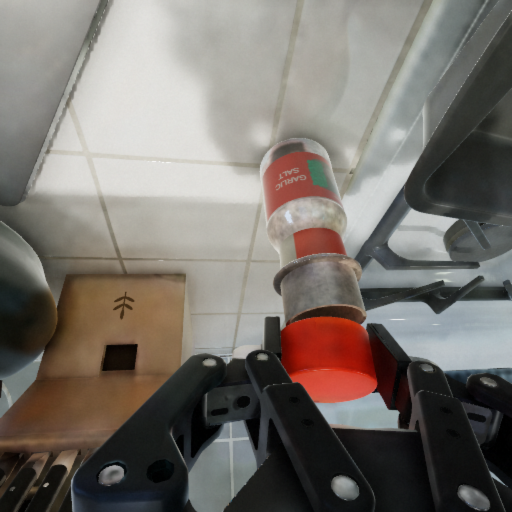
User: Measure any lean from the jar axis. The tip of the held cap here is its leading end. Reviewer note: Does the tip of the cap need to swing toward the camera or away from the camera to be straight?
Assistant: The tip needs to swing 6° toward the camera.

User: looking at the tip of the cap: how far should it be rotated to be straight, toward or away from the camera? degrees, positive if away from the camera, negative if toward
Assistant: -6°

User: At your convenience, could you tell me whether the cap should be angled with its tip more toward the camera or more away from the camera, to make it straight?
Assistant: Toward

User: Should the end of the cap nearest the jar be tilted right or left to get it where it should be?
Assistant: left

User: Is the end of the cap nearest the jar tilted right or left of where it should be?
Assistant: right

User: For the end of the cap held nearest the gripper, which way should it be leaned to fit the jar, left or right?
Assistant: right

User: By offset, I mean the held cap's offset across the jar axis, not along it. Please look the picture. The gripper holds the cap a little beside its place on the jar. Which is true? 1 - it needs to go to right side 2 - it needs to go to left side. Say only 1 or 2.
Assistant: 1

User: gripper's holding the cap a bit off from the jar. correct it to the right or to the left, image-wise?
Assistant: to the right

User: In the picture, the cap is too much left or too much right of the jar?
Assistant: Too much left

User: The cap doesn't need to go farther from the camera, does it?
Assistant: No, it doesn't.

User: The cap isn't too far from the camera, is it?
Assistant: Yes, it is.

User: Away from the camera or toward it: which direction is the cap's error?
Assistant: Away from the camera.
